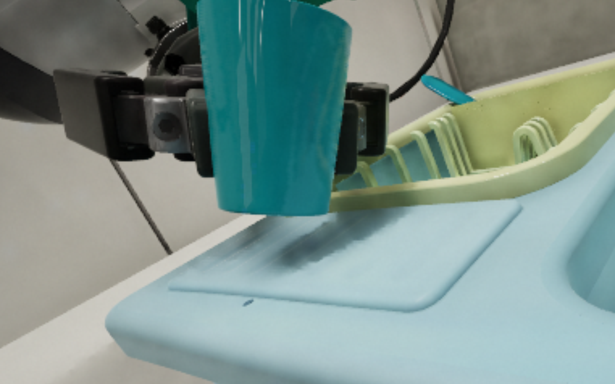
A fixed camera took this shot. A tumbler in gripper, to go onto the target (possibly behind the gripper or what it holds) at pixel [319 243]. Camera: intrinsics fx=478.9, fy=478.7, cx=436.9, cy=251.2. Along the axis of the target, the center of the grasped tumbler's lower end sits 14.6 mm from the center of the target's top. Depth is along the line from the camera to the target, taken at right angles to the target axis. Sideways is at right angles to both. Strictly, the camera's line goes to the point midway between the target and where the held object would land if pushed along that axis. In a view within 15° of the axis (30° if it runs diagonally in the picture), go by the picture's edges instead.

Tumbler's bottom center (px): [274, 211]
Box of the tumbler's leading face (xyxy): [217, 207, 328, 216]
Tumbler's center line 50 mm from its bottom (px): [278, 32]
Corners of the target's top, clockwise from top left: [158, 283], [273, 217], [529, 190], [419, 300]
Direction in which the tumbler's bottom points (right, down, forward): [-0.07, 0.99, 0.14]
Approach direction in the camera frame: [0.32, 0.87, 0.38]
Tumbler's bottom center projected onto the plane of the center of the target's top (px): [296, 254]

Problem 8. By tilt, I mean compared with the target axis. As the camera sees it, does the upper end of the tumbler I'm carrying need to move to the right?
No

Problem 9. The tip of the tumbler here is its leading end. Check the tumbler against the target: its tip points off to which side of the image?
Left

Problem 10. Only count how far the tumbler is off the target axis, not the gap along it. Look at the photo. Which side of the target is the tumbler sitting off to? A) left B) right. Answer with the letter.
A

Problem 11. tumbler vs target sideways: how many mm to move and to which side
7.8 mm, right

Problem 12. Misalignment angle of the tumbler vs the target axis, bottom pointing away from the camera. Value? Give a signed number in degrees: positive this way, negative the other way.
-6.4

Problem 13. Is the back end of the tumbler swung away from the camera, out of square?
Yes
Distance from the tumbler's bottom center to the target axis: 0.0079 m
